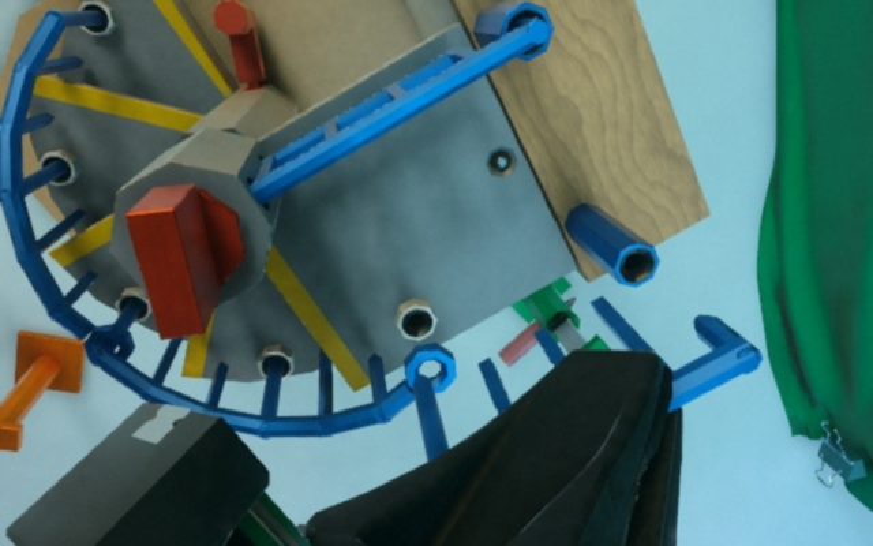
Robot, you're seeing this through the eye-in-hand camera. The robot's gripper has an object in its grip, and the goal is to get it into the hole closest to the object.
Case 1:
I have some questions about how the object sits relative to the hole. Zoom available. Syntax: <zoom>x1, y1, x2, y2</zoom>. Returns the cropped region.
<zoom>330, 330, 470, 470</zoom>
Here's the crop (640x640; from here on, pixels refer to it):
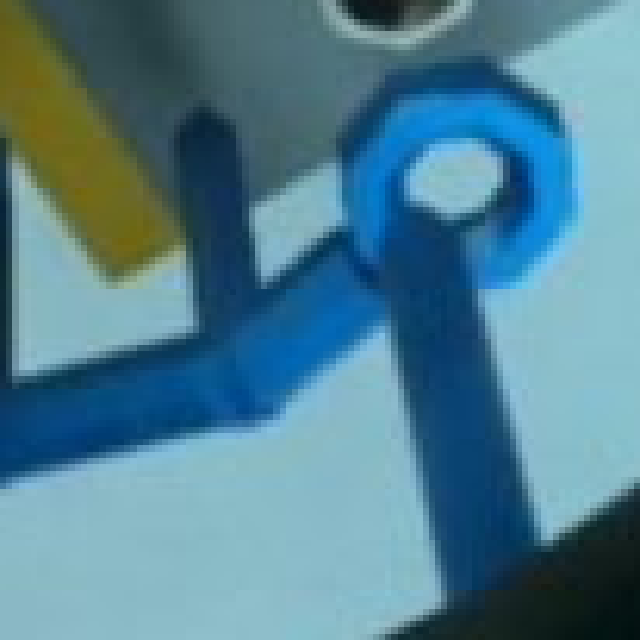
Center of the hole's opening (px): (460, 195)
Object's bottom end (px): (413, 219)
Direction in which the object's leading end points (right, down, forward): [-0.15, -0.38, 0.91]
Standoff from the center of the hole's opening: 7 mm
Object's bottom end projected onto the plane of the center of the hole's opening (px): (399, 164)

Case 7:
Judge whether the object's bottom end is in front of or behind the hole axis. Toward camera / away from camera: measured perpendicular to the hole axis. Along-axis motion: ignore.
In front

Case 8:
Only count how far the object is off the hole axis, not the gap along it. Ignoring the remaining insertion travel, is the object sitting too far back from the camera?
No.
